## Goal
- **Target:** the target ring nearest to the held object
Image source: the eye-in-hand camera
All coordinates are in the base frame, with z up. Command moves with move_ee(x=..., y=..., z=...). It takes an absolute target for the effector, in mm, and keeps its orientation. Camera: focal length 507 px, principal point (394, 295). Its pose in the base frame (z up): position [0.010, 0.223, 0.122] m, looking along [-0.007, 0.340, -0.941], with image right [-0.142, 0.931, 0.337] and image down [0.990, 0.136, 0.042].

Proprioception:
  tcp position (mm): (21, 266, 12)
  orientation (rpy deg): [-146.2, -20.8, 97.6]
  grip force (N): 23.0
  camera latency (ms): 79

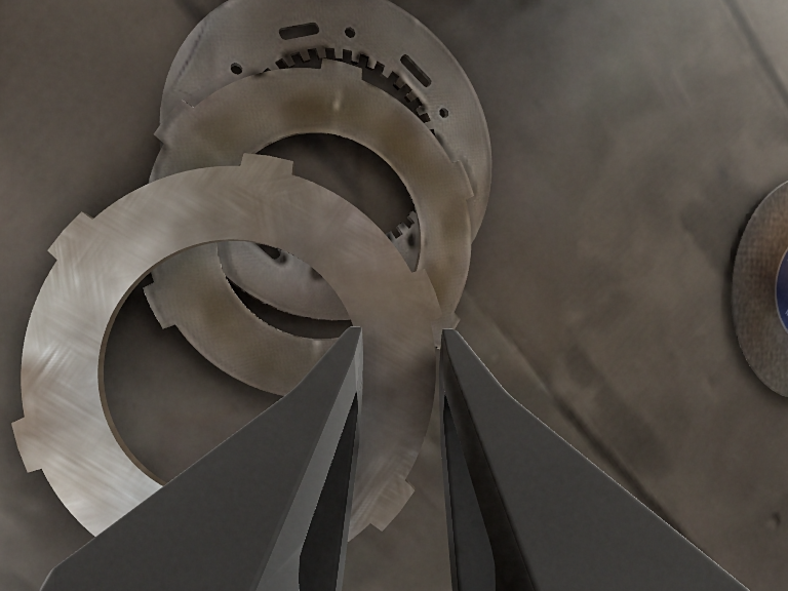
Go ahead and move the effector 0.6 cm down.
move_ee(x=21, y=266, z=6)

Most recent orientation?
[-146.2, -20.8, 97.6]

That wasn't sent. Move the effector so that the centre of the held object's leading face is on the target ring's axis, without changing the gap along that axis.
move_ee(x=-16, y=287, z=12)
